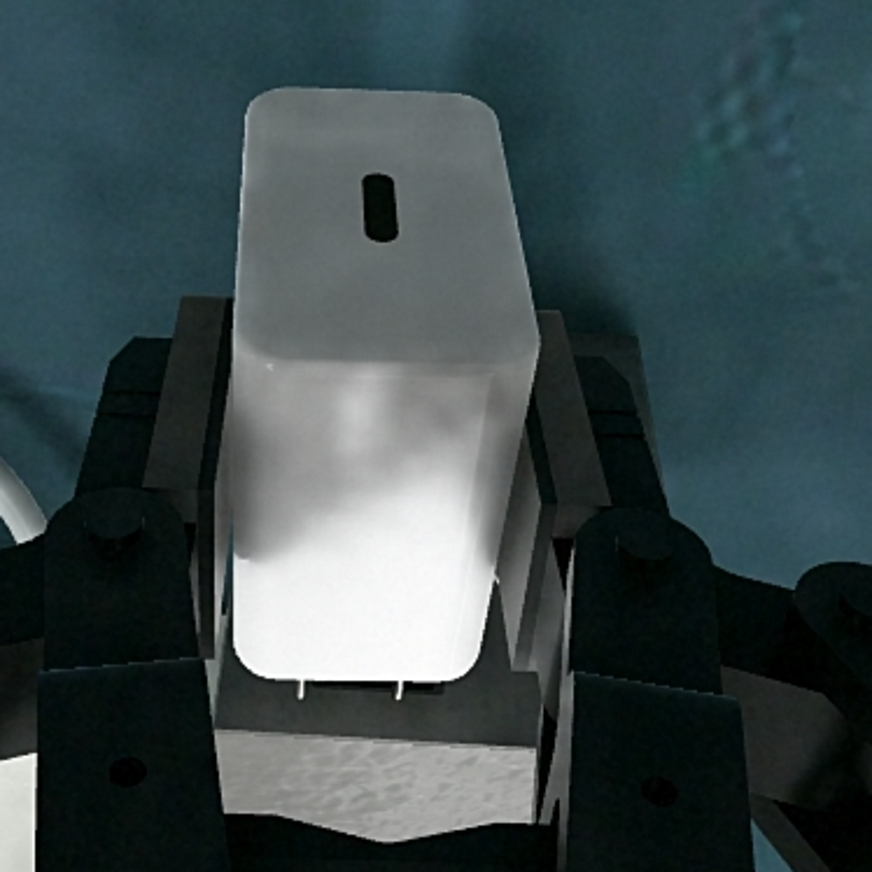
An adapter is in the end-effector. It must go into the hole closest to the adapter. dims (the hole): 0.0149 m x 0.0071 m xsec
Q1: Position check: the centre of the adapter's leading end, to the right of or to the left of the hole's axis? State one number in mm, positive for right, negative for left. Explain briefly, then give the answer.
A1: Leading end at (348, 680), hole at (378, 665)
Gap along the axis ≈ 1.6 mm
Pushed straight in, it lands at (347, 688)
Its miss has a component of 29.2 px left
Scale that way ≈ 7.51 px/mm
Offset = 29.2 / 7.51 = 3.9 mm
So: -3.9
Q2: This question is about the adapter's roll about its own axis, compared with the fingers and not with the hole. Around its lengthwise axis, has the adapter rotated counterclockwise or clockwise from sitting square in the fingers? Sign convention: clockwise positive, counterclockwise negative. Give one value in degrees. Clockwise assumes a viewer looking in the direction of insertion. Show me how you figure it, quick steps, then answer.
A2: Across its leading end, its midline runs from (294, 680) to (402, 681)
Square in the fingers, that would run from (294, 678) to (402, 682)
So it's rolled about 2° counterclockwise
So: -2
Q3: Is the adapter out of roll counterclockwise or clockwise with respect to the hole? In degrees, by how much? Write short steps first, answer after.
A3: Across its leading end, its midline runs from (294, 680) to (402, 681)
Matched to the hole, that would run from (294, 677) to (402, 684)
So it's rolled about 4° counterclockwise
So: Counterclockwise, 4 deg
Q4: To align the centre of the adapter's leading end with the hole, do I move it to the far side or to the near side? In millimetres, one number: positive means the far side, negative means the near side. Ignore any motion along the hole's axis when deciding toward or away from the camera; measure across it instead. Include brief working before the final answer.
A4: Leading end at (348, 680), hole at (378, 665)
Gap along the axis ≈ 1.6 mm
Pushed straight in, it lands at (347, 688)
Its miss has a component of 24.7 px to the near side
Scale that way ≈ 6.25 px/mm
Offset = 24.7 / 6.25 = 4.0 mm
So: 4.0
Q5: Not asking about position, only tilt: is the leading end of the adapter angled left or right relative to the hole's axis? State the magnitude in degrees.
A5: Left, 1 deg
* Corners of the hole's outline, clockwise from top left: (324, 641), (434, 647), (434, 691), (321, 684)
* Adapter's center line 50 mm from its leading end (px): (373, 405)
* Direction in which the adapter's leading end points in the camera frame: [-0.05, 0.74, 0.67]
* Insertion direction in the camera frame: [-0.03, 0.74, 0.67]
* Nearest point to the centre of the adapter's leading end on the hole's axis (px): (379, 658)
